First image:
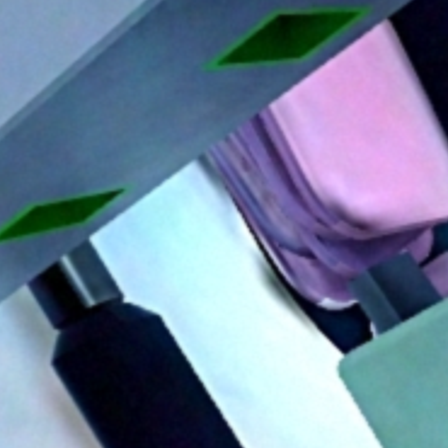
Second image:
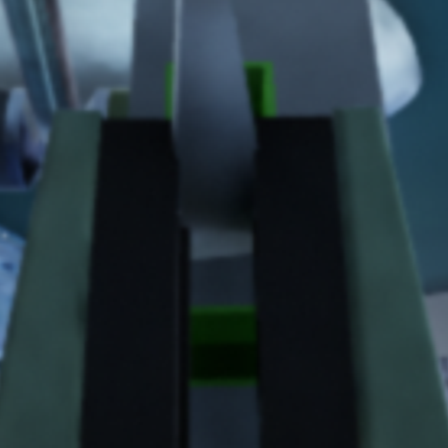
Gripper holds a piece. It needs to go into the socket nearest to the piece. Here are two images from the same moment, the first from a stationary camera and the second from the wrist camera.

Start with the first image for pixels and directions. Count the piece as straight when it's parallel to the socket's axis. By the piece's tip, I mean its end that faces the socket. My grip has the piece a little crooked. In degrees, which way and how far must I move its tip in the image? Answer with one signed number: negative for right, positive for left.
-5.2°
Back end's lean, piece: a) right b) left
a
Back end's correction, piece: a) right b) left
b
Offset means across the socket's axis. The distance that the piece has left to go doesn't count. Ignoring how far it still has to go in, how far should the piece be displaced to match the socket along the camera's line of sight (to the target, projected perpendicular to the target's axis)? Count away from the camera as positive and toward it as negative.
-3 mm
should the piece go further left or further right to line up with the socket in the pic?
further right
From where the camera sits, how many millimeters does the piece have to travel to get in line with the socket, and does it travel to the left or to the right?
4 mm, to the right
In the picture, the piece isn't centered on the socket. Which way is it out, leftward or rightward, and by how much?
Leftward, 4 mm
